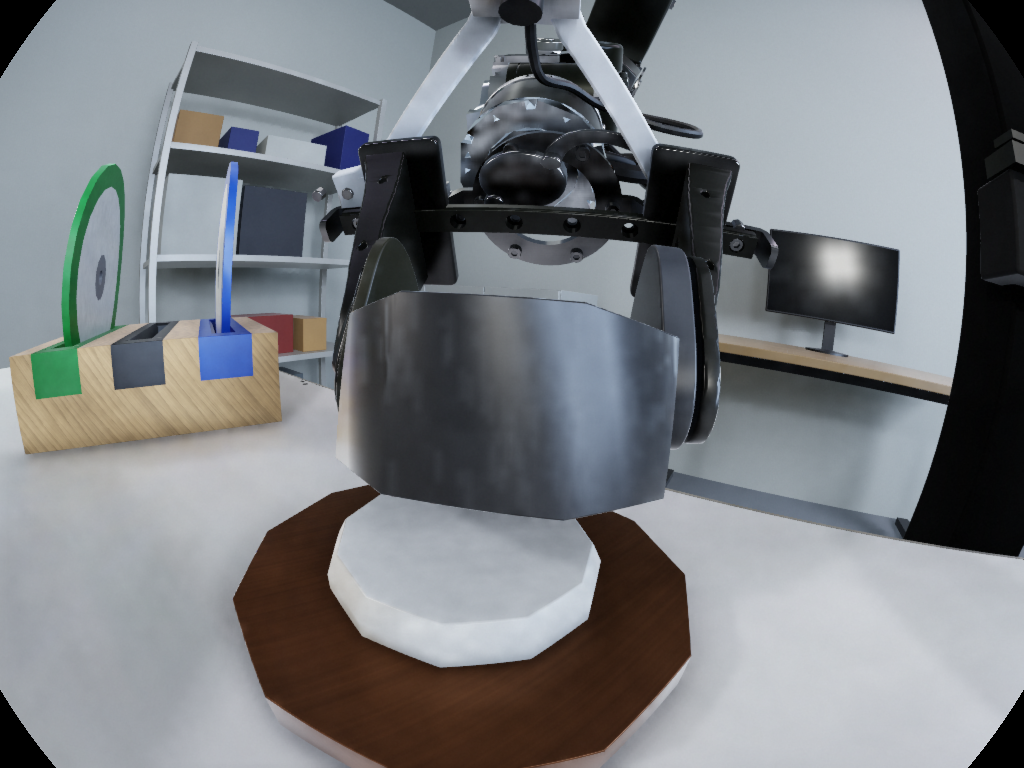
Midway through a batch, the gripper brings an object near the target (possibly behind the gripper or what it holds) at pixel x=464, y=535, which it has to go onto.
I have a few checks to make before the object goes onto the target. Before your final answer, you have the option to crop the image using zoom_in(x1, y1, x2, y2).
zoom_in(230, 278, 720, 768)
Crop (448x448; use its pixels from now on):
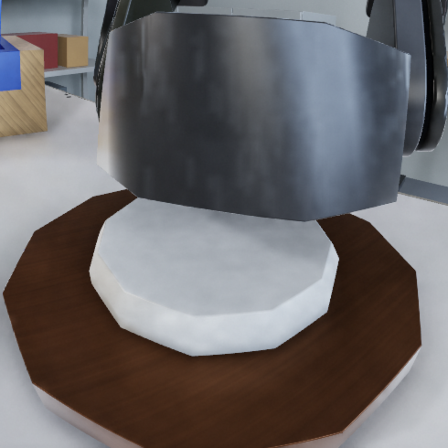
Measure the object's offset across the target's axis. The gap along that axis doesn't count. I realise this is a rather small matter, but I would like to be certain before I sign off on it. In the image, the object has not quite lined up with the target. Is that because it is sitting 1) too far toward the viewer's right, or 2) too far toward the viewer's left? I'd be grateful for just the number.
1
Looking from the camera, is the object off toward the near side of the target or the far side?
Far side
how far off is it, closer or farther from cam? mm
farther, 12.3 mm
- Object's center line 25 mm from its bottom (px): (258, 63)
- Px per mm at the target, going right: 5.1
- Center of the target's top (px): (214, 235)
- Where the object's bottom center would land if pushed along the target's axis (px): (245, 206)
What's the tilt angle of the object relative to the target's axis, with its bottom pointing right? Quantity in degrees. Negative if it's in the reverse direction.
-3
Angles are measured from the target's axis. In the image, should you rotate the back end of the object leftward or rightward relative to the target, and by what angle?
Leftward, 3°
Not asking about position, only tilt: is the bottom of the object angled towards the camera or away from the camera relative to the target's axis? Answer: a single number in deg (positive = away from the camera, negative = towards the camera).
-13
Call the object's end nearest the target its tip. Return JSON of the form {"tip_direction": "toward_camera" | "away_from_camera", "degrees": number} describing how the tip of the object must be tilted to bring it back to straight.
{"tip_direction": "away_from_camera", "degrees": 13}
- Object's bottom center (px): (246, 176)
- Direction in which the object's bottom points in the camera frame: [-0.10, 0.99, -0.03]
